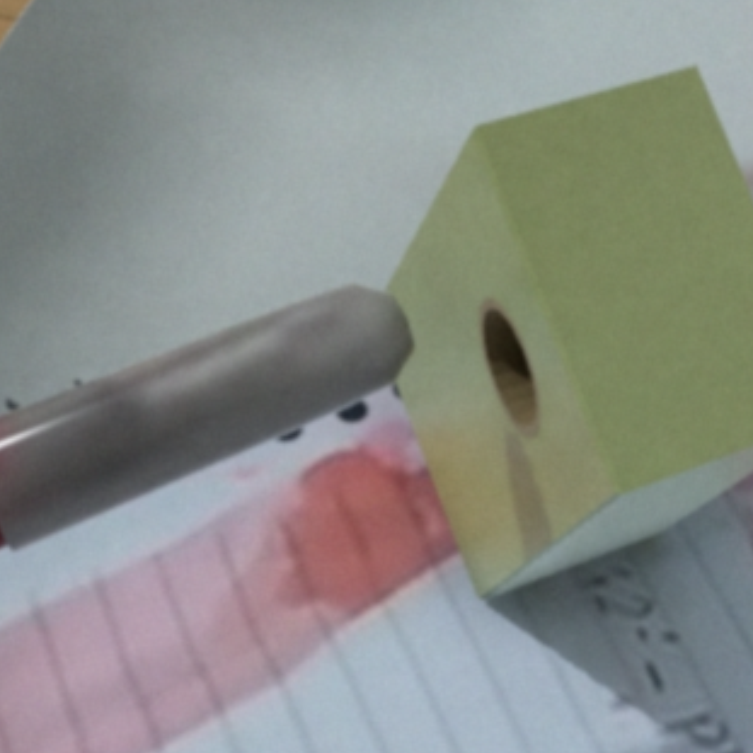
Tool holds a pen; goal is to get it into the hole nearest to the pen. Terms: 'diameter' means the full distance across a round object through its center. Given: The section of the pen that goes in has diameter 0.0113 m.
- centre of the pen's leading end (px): (407, 318)
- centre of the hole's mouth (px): (509, 368)
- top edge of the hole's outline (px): (489, 308)
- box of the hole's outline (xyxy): [483, 308, 536, 428]
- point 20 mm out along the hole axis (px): (311, 433)
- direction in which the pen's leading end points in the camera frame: [0.88, -0.38, 0.30]
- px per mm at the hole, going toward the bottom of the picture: 10.3
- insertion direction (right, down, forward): [0.87, -0.29, 0.41]
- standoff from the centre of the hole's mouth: 7.6 mm
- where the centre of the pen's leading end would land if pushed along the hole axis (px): (480, 295)
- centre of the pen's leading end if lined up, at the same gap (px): (436, 392)
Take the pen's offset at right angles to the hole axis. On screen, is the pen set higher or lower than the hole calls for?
higher
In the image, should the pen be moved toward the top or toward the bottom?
Bottom
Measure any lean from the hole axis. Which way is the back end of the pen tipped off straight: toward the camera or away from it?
The back end is tipped away from the camera.
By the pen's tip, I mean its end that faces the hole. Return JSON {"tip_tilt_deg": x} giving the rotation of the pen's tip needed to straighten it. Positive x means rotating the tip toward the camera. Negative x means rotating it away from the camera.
{"tip_tilt_deg": -7}
